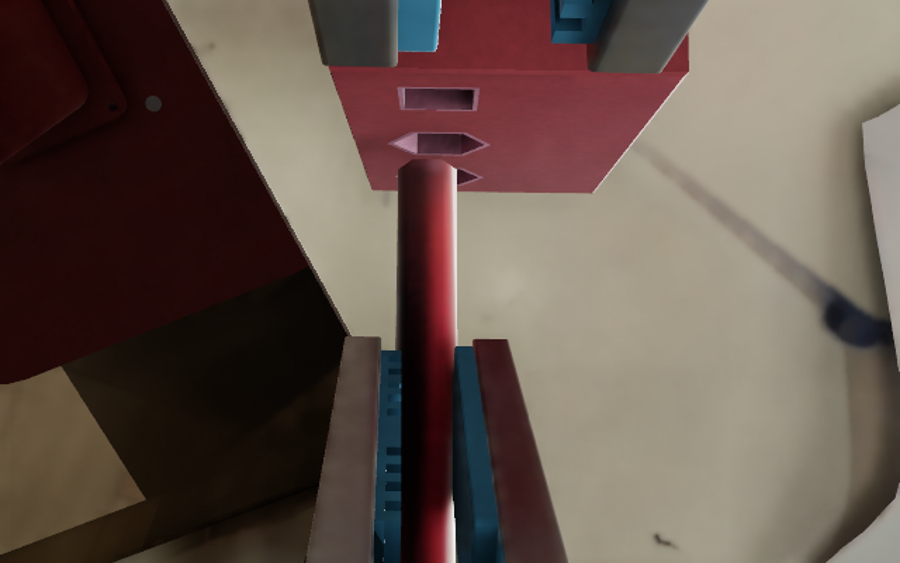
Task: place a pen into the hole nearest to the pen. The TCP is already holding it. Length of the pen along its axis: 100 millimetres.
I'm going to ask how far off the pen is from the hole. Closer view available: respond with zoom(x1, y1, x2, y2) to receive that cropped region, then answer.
zoom(250, 30, 560, 340)
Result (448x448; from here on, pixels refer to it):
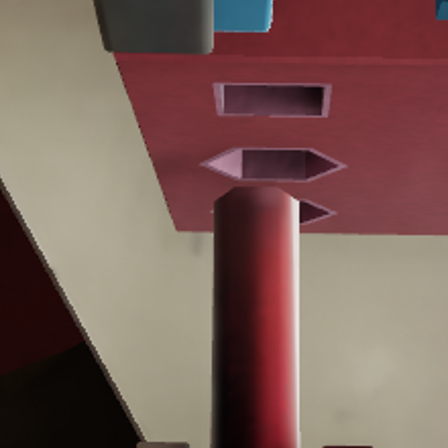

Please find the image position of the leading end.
(256, 186)

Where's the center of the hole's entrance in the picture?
(273, 165)

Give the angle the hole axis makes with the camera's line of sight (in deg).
76.0

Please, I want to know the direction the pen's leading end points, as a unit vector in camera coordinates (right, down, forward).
[0.00, -0.96, 0.28]

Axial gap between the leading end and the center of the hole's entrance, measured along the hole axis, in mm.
3 mm

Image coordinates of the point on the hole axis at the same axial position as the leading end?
(272, 187)

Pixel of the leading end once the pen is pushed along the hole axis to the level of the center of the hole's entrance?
(256, 164)

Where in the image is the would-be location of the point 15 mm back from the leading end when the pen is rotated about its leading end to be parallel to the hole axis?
(254, 306)

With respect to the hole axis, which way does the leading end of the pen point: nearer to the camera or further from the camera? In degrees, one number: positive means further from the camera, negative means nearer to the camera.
10.0

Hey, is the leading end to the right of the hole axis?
no

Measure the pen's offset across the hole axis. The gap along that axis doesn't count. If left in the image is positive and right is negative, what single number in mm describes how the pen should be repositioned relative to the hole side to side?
-2 mm
